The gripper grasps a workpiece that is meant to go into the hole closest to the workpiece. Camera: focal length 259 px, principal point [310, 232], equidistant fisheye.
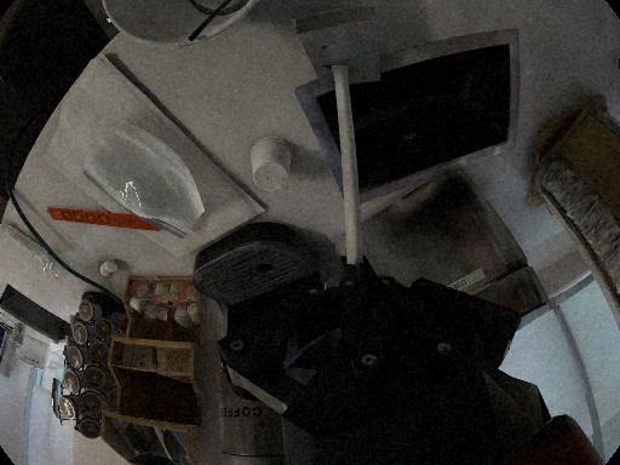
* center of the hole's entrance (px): [331, 66]
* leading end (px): [339, 65]
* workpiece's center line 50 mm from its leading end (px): [345, 119]
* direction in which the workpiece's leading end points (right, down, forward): [-0.04, -1.00, 0.08]
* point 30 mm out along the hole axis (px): [335, 97]
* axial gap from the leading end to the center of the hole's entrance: 0.0023 m
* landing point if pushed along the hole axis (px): [339, 63]

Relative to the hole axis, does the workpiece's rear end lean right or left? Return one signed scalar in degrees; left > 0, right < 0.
1.1

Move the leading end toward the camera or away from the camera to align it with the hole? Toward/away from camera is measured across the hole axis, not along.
away

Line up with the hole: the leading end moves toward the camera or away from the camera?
away

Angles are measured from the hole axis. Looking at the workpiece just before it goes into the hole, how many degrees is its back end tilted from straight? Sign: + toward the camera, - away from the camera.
+4.3°
